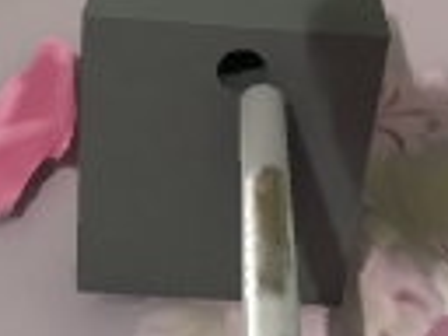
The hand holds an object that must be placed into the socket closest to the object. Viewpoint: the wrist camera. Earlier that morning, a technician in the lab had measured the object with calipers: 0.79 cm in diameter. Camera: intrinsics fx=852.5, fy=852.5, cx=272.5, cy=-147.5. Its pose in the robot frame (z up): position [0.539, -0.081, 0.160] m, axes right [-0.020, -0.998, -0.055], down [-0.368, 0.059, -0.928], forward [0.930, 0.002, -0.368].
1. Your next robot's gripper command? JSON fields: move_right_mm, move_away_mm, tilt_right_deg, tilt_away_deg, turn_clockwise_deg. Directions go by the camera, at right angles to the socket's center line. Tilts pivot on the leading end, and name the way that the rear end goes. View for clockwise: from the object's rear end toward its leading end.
{"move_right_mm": -3.7, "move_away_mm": -2.9, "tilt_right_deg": -1, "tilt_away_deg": -4, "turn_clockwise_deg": 0}

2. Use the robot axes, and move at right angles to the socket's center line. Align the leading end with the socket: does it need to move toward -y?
no

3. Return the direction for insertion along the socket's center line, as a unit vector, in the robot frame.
[1.00, 0.00, 0.00]

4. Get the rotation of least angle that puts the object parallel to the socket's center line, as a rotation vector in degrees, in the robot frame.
[0, 4, -1]

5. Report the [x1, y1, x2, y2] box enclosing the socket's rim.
[216, 49, 268, 92]

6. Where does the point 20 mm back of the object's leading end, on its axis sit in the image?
(265, 186)

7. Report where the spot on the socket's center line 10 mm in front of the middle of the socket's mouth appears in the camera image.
(241, 105)

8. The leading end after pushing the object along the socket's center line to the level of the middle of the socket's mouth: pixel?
(261, 83)
